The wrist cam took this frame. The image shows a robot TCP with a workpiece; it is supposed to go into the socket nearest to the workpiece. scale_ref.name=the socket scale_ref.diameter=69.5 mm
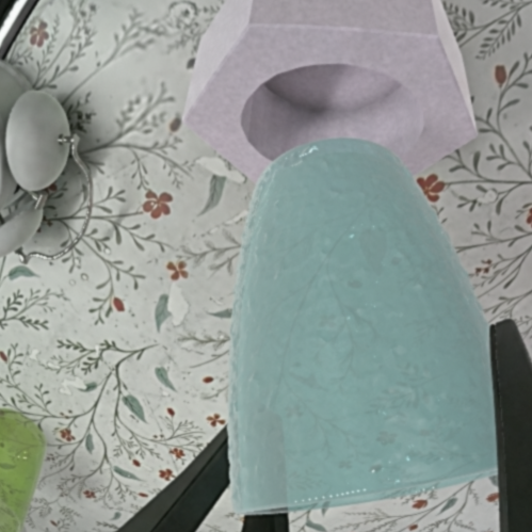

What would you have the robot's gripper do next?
Tilt the workpiece's tail end 8° left and 7° farther from the camera, pivoting on its leading end. Shift the workpiece 6.4 mm farther from the camera. Then push it straight in.

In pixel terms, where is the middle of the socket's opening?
(332, 126)

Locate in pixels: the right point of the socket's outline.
(423, 128)

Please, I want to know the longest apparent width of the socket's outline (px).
182 px

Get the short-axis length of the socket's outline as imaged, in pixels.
111 px

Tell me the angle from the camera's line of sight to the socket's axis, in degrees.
53°

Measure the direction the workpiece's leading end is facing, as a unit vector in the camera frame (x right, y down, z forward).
[-0.14, -0.85, 0.51]

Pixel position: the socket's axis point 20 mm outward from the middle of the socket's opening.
(332, 171)

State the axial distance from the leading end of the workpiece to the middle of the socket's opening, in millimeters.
31.2 mm

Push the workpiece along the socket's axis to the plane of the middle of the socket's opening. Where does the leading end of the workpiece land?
(331, 116)
